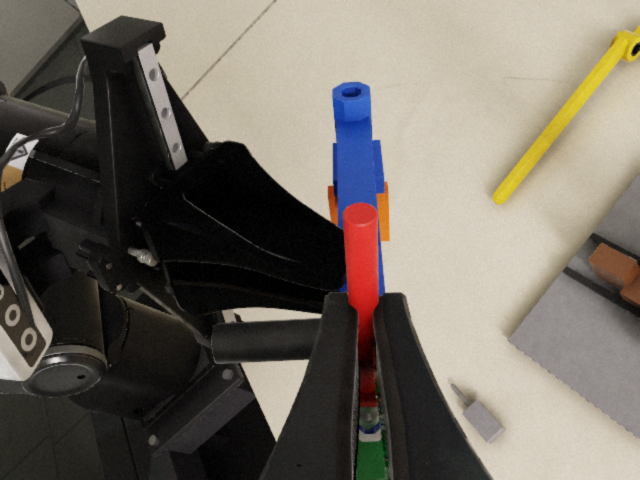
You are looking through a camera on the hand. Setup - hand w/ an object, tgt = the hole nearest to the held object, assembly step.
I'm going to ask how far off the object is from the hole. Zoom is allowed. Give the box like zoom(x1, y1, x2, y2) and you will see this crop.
zoom(310, 360, 420, 470)
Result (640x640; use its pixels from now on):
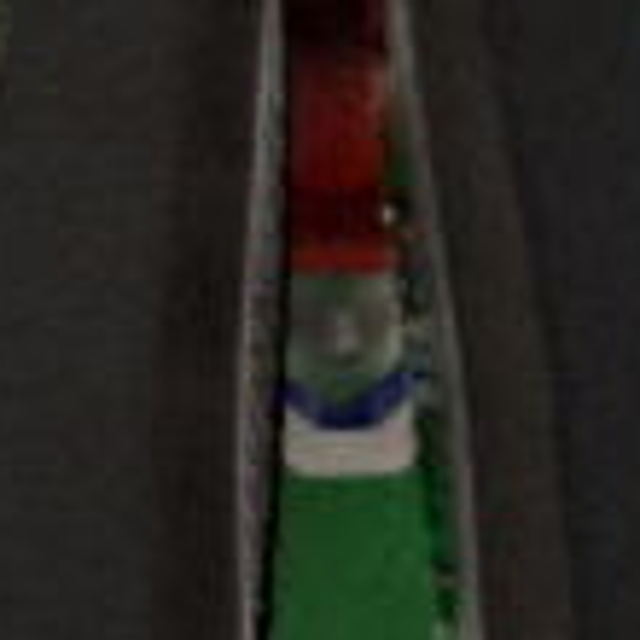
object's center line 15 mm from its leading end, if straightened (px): (326, 207)
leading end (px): (337, 372)
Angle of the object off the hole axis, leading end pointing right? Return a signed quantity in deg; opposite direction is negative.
-1
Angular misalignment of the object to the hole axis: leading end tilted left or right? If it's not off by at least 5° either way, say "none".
none
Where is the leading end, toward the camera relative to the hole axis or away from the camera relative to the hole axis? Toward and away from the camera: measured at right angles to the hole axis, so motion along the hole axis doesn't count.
toward
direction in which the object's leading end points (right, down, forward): [0.07, 0.71, 0.70]
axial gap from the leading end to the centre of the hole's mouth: 3 mm
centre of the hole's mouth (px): (344, 367)
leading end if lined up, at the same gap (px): (343, 336)
